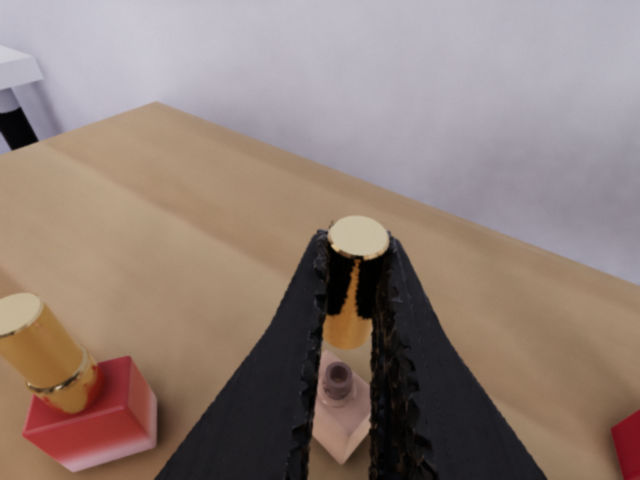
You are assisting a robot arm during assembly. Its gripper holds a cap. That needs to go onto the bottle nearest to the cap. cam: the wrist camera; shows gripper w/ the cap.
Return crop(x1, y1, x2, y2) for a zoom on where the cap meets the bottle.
crop(240, 220, 460, 440)
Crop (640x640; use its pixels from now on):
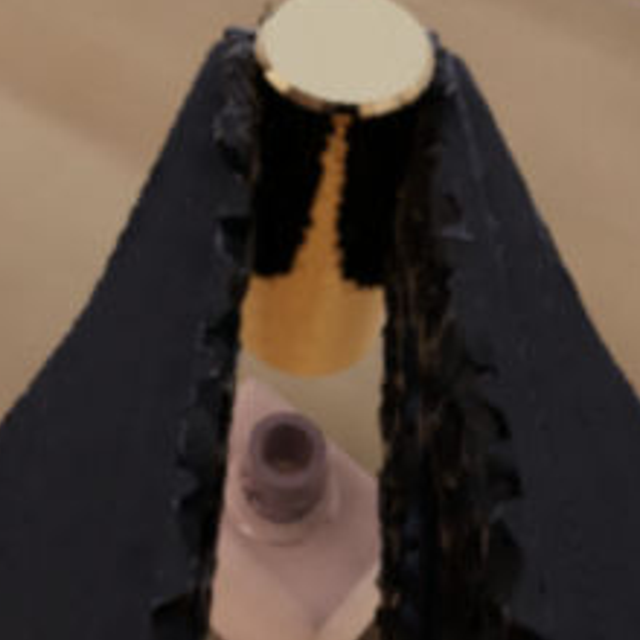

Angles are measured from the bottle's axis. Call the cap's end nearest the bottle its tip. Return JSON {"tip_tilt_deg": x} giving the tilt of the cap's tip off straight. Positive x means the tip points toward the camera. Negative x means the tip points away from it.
{"tip_tilt_deg": -4}

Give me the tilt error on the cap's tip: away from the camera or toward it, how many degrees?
Away from the camera, 4°

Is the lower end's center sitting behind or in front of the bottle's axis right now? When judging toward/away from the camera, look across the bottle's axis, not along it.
Behind
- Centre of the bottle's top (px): (287, 449)
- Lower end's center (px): (306, 306)
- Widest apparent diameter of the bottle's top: 84 px
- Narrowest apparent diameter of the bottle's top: 76 px
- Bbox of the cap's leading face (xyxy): [230, 243, 381, 376]
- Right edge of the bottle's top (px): (328, 456)
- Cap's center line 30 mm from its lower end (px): (333, 121)
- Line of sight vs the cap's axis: 31 degrees
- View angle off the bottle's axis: 28 degrees
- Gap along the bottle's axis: 29.1 mm
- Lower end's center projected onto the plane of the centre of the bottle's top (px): (286, 442)
